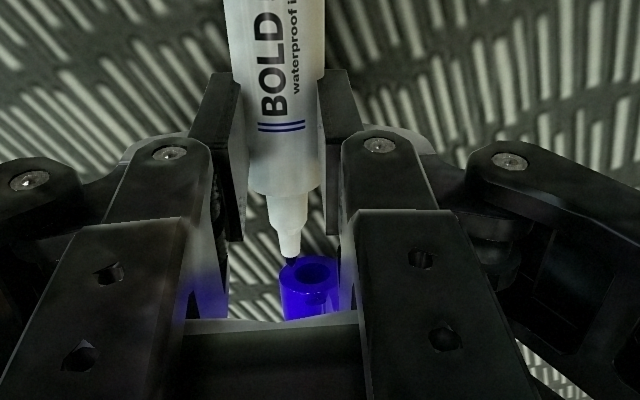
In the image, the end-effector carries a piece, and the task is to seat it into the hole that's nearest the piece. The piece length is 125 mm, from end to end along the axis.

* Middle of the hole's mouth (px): x=312, y=273
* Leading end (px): x=291, y=267
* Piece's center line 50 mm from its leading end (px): x=283, y=144
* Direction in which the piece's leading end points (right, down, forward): [0.00, 0.73, 0.68]

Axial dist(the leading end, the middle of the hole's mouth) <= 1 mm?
No
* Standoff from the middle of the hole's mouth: 5.0 mm
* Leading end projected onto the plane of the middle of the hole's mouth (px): x=292, y=276
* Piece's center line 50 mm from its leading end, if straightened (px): x=284, y=143

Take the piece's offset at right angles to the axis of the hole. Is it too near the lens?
Yes

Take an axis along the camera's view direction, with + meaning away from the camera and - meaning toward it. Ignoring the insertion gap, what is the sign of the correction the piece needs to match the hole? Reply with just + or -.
+

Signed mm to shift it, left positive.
-6.8 mm

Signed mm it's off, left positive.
6.8 mm

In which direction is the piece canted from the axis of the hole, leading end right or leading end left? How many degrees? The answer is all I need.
0°
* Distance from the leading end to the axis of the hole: 6.9 mm
